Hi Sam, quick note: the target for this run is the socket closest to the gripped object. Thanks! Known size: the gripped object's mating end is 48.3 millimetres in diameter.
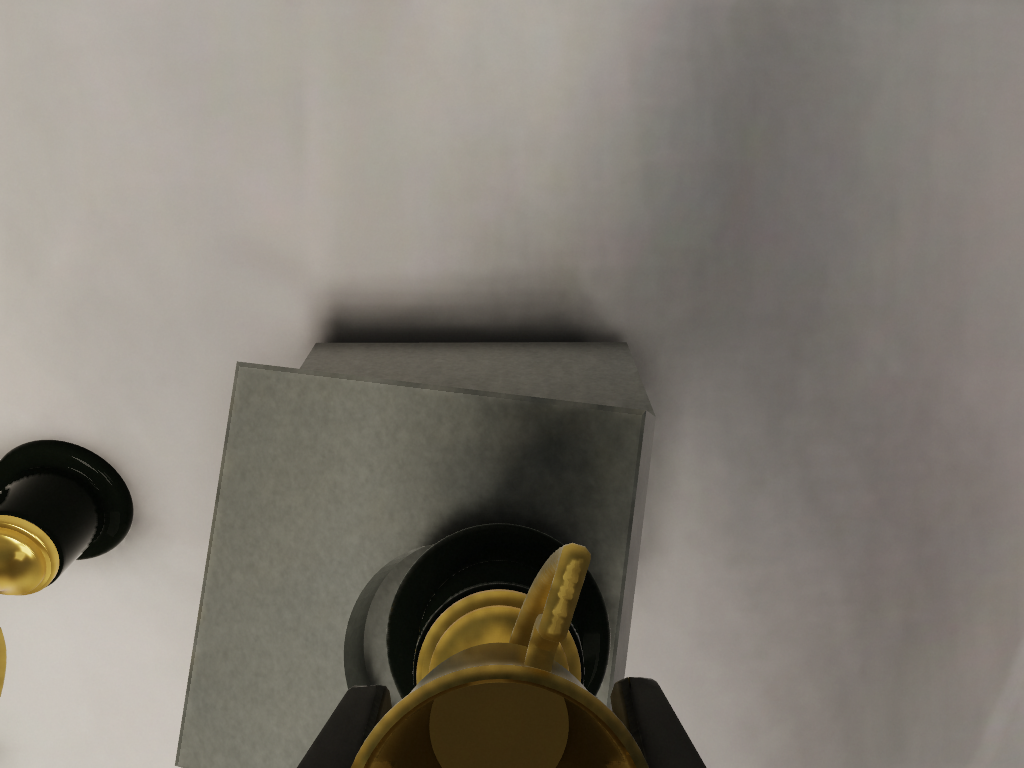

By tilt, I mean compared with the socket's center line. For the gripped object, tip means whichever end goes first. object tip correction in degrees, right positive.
15.3
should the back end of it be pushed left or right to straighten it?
left
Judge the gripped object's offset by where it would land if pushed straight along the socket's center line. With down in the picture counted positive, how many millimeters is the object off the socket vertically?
-7.4 mm
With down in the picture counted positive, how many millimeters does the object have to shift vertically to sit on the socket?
7.4 mm
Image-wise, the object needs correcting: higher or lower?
Lower
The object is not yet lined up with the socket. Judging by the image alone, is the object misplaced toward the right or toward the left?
Toward the right
